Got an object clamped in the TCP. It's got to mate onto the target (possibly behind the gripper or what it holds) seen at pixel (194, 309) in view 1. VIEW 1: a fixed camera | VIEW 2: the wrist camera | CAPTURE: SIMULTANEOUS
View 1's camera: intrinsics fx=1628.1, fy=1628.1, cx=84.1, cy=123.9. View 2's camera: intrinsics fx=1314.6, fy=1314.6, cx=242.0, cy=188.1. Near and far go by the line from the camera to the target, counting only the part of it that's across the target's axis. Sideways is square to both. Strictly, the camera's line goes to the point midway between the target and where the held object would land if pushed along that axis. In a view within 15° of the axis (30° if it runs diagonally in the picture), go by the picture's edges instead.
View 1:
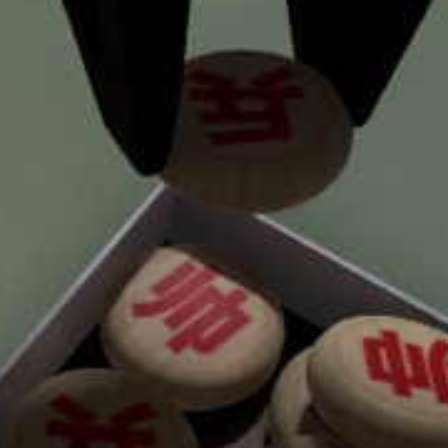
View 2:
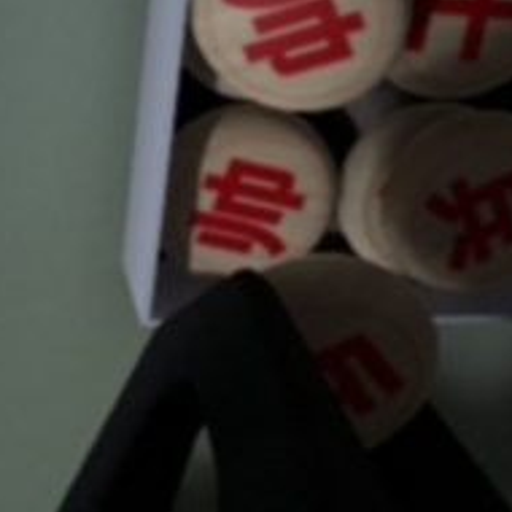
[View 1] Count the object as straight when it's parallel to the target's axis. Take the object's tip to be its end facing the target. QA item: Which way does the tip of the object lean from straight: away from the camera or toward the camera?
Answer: The tip leans 8° toward the camera.

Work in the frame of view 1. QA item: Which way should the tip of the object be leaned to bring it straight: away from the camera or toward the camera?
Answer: The tip should be leaned 8° away from the camera.

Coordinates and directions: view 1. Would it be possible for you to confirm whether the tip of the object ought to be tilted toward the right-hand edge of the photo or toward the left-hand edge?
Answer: It ought to be tilted toward the left-hand edge.

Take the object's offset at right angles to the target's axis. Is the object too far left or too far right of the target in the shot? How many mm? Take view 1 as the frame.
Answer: Right, 2 mm

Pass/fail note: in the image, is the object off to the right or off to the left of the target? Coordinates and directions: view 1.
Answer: Off to the right
